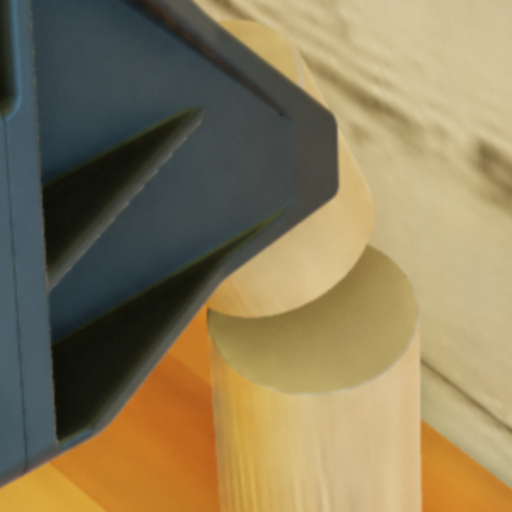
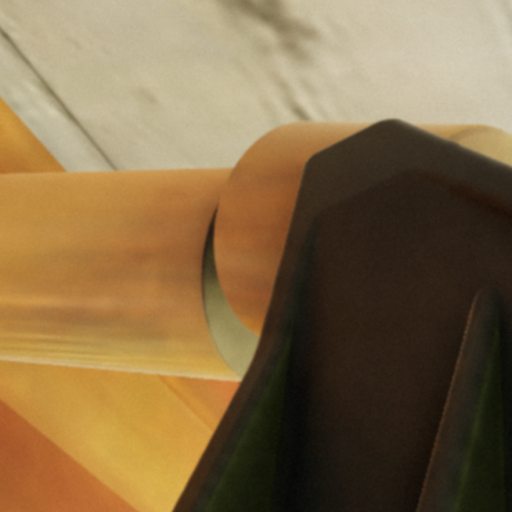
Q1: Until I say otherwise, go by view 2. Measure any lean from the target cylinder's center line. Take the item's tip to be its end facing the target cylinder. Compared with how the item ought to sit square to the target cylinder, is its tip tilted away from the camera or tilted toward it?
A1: Away from the camera
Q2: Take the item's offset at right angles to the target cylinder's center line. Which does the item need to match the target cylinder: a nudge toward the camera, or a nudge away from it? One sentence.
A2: It needs a nudge away from the camera.
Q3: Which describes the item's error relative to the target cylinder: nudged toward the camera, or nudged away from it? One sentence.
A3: It's nudged toward the camera.
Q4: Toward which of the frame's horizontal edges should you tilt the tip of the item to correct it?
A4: Toward the bottom edge
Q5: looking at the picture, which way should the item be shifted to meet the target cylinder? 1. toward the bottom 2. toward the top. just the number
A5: 1
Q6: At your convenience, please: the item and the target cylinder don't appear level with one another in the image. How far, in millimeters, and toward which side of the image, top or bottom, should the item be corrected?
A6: Toward the bottom, 5.5 mm
